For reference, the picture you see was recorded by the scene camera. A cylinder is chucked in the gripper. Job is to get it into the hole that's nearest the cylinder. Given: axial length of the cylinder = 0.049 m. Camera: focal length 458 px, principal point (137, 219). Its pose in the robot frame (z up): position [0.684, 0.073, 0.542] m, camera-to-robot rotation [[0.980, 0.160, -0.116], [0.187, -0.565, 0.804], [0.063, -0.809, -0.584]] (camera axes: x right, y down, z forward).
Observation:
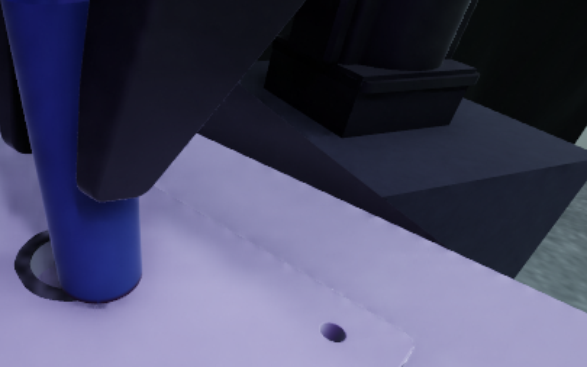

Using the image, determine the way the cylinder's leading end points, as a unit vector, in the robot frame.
[0.10, 0.06, -0.99]
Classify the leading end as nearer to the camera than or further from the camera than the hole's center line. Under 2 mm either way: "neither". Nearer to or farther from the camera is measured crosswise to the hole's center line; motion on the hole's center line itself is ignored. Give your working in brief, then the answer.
Leading end at (100, 274), hole at (72, 259)
Gap along the axis ≈ 1.6 mm
Pushed straight in, it lands at (100, 280)
Its miss has a component of 21.6 px nearer to the camera
Scale that way ≈ 3.5 px/mm
Offset = 21.6 / 3.5 = 6.2 mm
Answer: nearer
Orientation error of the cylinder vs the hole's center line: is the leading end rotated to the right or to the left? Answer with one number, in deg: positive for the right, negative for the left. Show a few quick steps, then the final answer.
Leading end at (100, 274)
30 mm back along its center line: (82, 127)
If it were straight, that would be at (104, 124)
The difference has a component of 21.9 px to the left
At about 6.82 px/mm, that's 21.9 / 6.82 = 3.2 mm
Its top leans asin(3.2 / 30) = 6° that way, so its leading end points to the right
Answer: 6
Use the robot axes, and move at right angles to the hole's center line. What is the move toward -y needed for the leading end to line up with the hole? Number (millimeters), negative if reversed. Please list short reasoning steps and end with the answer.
Move to the right ≈ -5.3 mm, along [0.96, 0.28, 0.00]
Move further from the camera ≈ 6.2 mm, along [-0.28, 0.96, 0.00]
y: -5.3 × 0.28 + 6.2 × 0.96 = 4.5 mm
Answer: -4.5
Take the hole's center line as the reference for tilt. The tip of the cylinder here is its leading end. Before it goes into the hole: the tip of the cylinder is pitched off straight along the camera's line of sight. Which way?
Away from the lens
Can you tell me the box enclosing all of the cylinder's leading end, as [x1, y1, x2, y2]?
[59, 246, 142, 305]
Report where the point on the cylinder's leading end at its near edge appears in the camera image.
(102, 305)
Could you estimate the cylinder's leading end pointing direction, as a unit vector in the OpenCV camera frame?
[0.04, 0.79, 0.61]
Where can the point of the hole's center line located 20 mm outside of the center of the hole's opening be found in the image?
(70, 171)
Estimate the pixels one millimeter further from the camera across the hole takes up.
3.3
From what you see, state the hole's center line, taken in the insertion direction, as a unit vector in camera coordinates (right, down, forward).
[-0.06, 0.81, 0.58]
